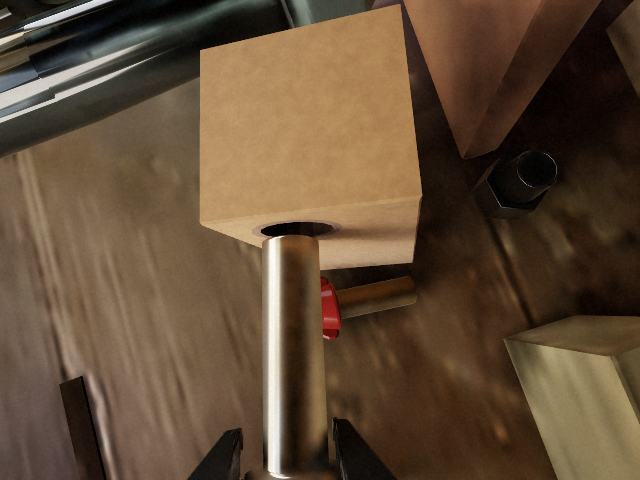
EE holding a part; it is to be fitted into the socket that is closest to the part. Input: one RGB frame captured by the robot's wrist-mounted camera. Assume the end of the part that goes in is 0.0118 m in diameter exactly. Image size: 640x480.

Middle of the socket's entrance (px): (297, 230)
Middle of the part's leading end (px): (290, 241)
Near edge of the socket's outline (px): (297, 221)
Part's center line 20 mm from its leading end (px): (292, 339)
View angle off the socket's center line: 78°
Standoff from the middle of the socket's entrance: 2 mm
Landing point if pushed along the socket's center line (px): (289, 233)
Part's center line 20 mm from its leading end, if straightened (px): (294, 339)
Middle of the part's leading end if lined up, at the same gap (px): (297, 238)

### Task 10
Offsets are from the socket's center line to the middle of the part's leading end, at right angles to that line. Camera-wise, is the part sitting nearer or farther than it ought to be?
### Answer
farther

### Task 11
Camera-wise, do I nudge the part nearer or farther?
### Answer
nearer

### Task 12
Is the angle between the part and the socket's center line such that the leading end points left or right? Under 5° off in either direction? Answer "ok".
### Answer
ok

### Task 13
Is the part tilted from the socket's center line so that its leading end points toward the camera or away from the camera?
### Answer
Away

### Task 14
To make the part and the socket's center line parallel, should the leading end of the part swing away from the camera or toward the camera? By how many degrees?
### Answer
4° toward
